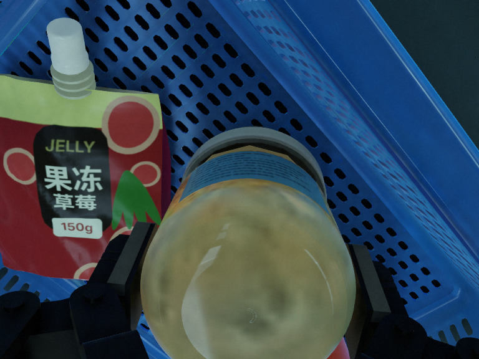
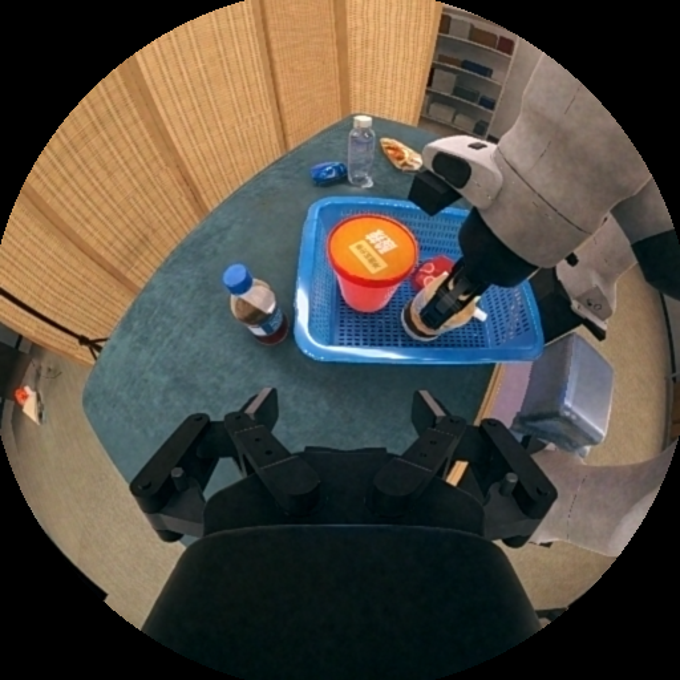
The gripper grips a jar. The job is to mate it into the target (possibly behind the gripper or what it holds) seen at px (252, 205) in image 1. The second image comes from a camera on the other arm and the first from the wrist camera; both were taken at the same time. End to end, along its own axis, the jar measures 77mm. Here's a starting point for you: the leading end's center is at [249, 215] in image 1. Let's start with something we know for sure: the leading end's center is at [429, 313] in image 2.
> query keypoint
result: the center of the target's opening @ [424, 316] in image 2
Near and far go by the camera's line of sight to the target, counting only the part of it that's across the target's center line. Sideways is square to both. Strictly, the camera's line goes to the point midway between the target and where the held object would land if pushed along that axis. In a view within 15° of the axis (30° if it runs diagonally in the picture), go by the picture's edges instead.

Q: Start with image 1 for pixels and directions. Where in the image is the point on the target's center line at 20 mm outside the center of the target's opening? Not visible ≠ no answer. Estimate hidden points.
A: [250, 229]
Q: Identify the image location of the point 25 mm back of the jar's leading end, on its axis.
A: [248, 239]
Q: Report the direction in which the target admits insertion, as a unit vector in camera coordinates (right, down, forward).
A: [0.06, -0.48, 0.88]
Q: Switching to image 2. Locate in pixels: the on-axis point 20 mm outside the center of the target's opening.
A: [429, 310]
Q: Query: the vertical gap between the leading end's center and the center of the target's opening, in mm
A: 14.0 mm
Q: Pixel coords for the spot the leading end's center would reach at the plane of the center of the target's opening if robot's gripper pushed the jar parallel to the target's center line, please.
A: [427, 317]
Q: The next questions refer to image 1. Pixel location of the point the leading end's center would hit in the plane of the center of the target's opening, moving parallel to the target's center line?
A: [250, 198]
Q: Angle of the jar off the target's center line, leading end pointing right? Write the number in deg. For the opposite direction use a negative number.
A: -1
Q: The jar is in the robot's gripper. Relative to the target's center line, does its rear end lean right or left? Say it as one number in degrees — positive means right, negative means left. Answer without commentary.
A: 1
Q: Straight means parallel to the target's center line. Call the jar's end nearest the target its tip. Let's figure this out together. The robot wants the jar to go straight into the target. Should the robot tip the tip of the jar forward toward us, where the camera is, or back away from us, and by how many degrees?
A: Forward toward us, 11 degrees.
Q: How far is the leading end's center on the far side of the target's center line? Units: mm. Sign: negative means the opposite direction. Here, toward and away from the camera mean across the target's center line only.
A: -3.3
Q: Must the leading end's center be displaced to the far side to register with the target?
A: yes
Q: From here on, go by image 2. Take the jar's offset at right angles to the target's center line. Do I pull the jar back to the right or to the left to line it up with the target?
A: left
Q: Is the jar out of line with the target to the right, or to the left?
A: right
